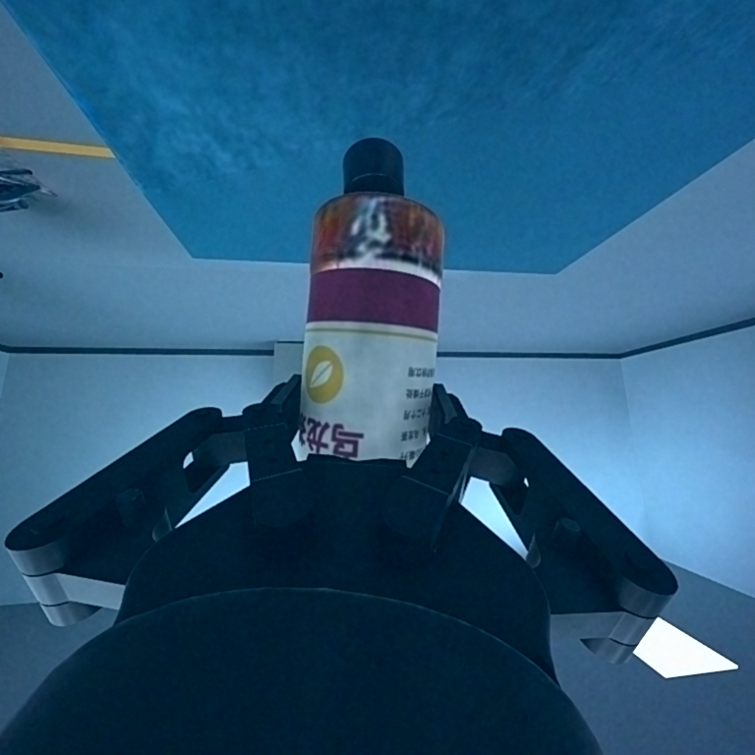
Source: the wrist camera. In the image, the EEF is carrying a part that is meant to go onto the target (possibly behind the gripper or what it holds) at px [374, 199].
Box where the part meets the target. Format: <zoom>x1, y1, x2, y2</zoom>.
<zoom>220, 70, 610, 460</zoom>
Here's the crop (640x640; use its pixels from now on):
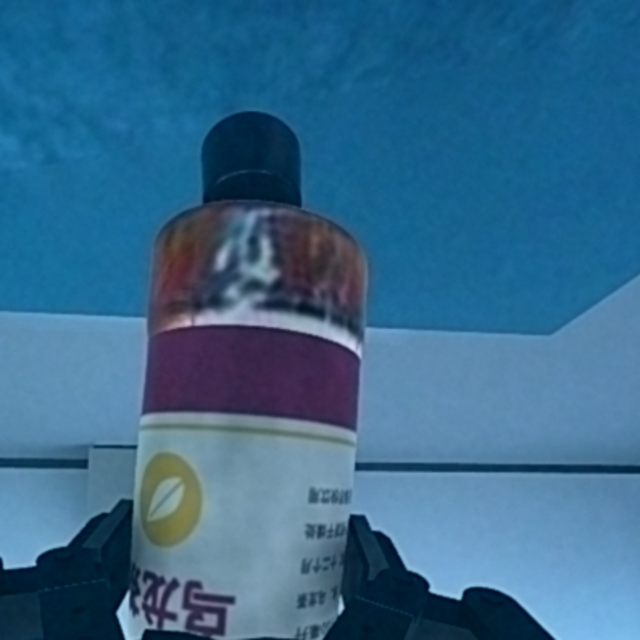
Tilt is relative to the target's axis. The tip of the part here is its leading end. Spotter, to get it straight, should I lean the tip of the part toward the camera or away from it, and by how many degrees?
Away from the camera, 13°
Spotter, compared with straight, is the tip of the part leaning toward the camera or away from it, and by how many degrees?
Toward the camera, 13°
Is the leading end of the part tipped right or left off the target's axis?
right
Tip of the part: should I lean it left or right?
Left.
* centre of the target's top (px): x=252, y=212
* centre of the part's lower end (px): x=260, y=252
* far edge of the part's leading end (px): x=262, y=291
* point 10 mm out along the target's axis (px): x=252, y=241
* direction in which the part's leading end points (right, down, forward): [0.08, -0.99, -0.06]
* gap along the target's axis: 14.0 mm
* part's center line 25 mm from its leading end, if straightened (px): x=262, y=330
